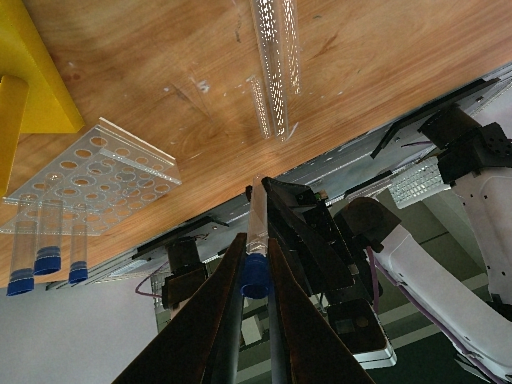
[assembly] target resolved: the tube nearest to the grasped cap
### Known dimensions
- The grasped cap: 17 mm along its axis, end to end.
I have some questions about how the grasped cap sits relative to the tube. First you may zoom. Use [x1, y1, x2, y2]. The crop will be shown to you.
[200, 210, 300, 310]
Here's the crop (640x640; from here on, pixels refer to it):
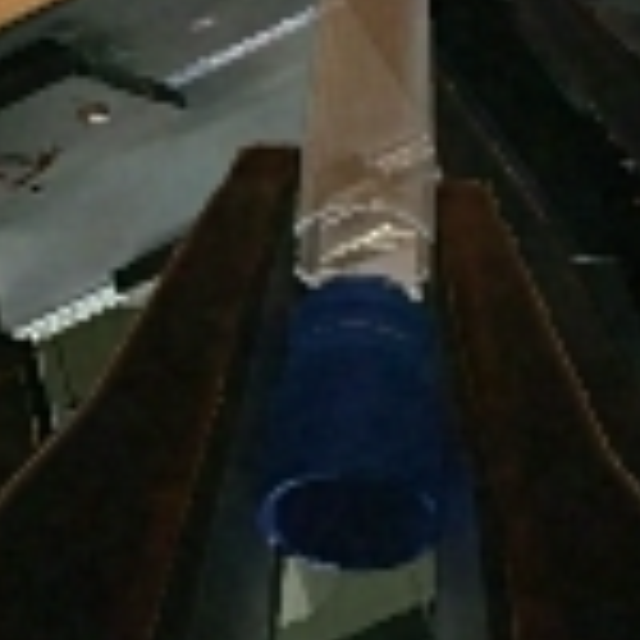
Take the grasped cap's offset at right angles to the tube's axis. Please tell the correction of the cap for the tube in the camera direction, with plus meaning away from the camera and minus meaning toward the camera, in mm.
-2 mm
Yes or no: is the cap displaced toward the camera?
No
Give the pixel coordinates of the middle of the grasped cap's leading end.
[360, 310]
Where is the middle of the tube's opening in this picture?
[361, 253]
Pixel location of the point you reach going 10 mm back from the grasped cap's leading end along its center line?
[355, 429]
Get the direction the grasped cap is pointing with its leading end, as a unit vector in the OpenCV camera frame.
[0.04, -0.53, 0.85]
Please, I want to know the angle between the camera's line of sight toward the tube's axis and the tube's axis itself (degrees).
53
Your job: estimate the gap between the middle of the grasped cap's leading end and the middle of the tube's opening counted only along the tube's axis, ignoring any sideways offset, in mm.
4
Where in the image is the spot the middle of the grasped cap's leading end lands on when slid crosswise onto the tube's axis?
[359, 294]
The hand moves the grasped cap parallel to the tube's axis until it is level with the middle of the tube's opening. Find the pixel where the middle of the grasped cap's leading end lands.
[362, 269]
